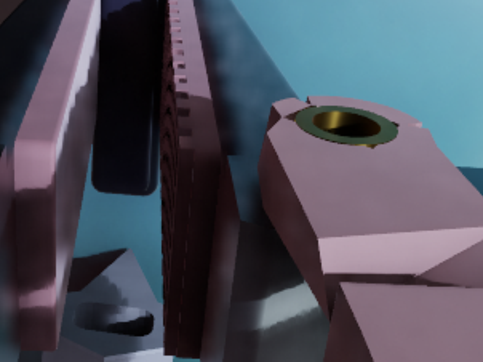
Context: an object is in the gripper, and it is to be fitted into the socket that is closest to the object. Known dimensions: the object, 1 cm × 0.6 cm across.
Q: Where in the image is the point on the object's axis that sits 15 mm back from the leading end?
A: (129,92)
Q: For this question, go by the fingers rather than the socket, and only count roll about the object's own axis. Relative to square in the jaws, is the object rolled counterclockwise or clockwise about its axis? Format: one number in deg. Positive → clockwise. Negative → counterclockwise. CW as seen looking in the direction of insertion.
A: +11
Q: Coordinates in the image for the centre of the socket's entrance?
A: (113,318)
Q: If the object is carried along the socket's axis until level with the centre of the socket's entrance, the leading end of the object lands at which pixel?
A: (110,319)
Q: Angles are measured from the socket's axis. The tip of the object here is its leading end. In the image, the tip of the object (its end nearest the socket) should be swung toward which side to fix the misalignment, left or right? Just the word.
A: left
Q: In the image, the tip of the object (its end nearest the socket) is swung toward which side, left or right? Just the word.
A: right
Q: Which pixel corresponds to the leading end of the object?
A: (124,193)
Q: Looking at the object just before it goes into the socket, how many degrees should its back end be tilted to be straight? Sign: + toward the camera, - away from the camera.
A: +10°
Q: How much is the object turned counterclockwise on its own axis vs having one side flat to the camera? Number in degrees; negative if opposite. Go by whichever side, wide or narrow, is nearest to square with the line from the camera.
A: -11
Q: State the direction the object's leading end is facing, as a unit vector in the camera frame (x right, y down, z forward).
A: [-0.05, 0.98, 0.20]
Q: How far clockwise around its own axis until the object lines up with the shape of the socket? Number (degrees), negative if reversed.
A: -7
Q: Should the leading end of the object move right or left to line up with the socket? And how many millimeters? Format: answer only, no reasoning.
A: 0.4 mm right
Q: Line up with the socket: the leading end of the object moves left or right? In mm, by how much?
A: 0.4 mm right
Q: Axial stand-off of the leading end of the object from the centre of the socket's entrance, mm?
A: 21.6 mm
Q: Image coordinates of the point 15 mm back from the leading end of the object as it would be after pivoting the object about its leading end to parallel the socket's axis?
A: (135,95)
